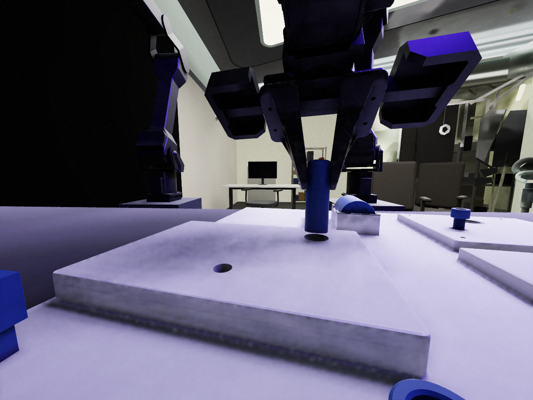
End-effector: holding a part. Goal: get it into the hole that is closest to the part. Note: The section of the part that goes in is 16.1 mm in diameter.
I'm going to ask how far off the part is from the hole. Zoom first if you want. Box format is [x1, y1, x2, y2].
[260, 160, 400, 300]
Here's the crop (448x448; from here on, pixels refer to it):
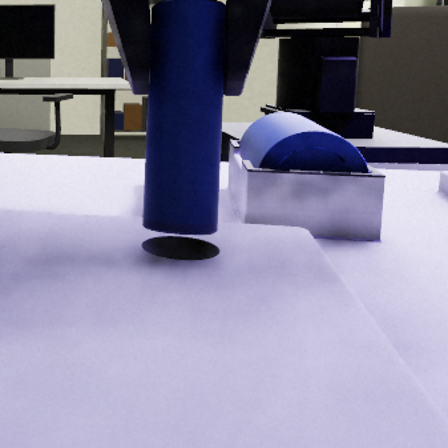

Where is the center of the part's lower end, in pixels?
(179, 229)

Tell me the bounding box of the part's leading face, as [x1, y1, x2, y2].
[142, 224, 217, 235]

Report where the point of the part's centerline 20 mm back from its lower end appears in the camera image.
(182, 138)

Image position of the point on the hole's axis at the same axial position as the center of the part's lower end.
(180, 227)

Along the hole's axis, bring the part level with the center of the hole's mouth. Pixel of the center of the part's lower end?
(178, 249)

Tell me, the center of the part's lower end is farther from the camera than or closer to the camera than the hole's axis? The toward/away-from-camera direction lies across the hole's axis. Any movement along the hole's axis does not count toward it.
Closer

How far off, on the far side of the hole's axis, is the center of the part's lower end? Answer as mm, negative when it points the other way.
-2

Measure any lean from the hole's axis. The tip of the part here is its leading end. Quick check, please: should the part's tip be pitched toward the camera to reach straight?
No

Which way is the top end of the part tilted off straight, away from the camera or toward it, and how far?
Away from the camera, 8.4 degrees

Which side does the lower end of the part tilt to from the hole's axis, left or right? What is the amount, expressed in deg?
0.3° left

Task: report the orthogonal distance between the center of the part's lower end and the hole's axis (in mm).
2
